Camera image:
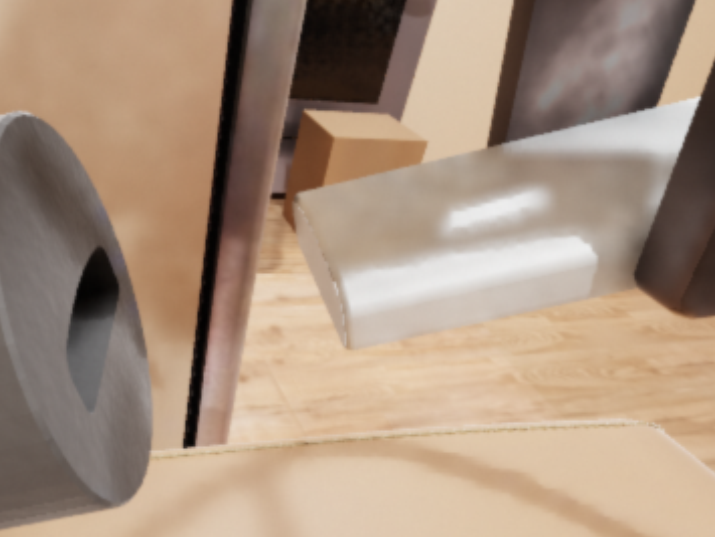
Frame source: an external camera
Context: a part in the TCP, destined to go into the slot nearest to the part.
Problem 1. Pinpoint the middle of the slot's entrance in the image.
(95, 312)
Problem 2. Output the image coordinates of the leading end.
(313, 256)
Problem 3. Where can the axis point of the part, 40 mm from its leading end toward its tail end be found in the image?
(628, 183)
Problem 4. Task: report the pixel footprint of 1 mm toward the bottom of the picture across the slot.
7.2
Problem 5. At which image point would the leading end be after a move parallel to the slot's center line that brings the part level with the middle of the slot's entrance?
(87, 307)
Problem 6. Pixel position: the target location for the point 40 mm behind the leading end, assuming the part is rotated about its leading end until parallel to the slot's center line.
(636, 181)
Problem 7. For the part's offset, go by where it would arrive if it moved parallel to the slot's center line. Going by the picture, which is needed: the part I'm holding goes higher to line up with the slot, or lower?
lower
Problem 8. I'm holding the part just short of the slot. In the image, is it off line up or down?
up
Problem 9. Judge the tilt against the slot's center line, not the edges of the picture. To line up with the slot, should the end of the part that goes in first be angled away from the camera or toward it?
away
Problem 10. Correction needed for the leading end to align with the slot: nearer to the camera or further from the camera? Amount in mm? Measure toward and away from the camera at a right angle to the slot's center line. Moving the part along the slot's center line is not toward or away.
Further, 2.5 mm
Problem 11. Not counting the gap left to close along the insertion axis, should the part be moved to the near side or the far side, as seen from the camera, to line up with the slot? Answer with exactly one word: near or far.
far
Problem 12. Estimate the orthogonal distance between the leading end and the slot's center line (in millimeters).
2.7 mm
